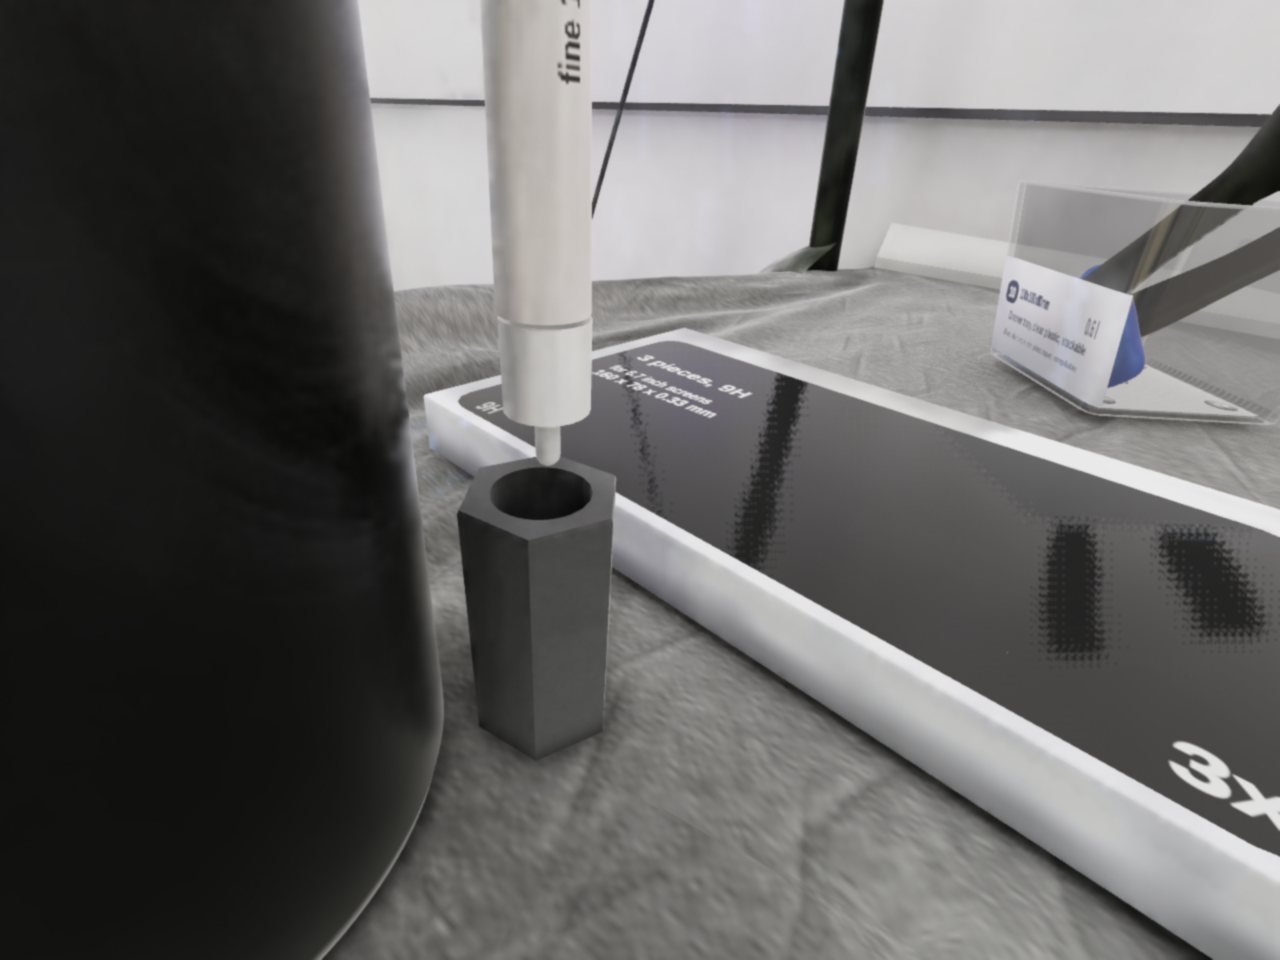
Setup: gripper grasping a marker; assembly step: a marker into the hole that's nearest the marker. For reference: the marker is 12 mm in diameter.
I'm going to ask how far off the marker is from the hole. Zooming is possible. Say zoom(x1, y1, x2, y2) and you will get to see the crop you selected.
zoom(340, 120, 780, 560)
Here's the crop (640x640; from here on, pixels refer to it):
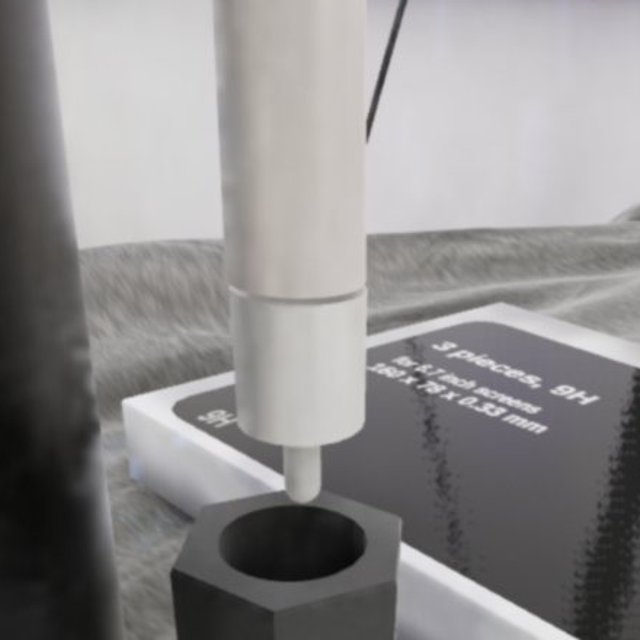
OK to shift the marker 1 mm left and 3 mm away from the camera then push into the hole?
No. That move goes the wrong way. Move the marker 1 mm left and 3 mm towards the camera. Then guide it straight in.
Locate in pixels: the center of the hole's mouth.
(293, 540)
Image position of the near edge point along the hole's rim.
(293, 582)
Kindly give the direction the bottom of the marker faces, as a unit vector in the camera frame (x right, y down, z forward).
[-0.06, 0.86, 0.51]
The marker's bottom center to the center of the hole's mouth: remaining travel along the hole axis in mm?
3 mm
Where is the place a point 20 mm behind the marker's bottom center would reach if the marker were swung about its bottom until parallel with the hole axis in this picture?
(300, 300)
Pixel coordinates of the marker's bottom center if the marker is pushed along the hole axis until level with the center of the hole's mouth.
(303, 527)
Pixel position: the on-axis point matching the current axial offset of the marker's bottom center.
(292, 513)
